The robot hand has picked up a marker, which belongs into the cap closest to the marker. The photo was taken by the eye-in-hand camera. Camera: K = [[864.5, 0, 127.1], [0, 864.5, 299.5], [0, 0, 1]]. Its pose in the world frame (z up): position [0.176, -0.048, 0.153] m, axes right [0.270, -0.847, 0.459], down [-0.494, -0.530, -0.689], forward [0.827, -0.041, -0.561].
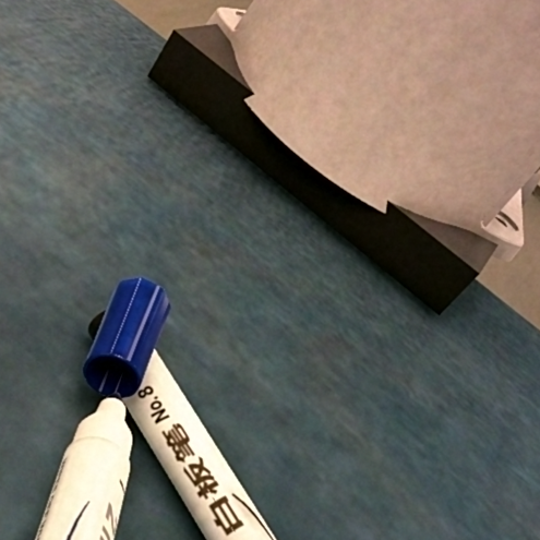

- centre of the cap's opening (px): (111, 376)
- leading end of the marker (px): (116, 394)
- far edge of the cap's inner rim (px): (105, 394)
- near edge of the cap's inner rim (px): (118, 359)
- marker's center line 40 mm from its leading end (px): (84, 505)
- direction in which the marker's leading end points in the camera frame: [0.15, -0.47, 0.87]
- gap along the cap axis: 3 mm
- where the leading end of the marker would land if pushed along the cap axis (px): (119, 387)
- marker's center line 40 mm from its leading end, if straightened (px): (66, 526)
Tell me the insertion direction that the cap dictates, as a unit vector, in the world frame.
[0.99, 0.08, 0.11]
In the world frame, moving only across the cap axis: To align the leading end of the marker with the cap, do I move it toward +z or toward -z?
+z
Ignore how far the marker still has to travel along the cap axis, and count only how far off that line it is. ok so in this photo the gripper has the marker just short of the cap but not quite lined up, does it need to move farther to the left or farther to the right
farther to the left
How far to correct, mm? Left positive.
3 mm
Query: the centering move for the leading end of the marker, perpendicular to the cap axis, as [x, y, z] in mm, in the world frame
[-0.5, 3.1, 2.1]
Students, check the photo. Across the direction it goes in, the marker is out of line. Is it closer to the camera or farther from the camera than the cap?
Farther
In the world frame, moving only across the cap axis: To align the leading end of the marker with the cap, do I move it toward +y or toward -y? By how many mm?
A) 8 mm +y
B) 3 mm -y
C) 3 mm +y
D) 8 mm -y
C
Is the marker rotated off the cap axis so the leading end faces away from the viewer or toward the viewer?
away
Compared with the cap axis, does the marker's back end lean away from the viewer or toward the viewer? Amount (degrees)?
toward, 11°
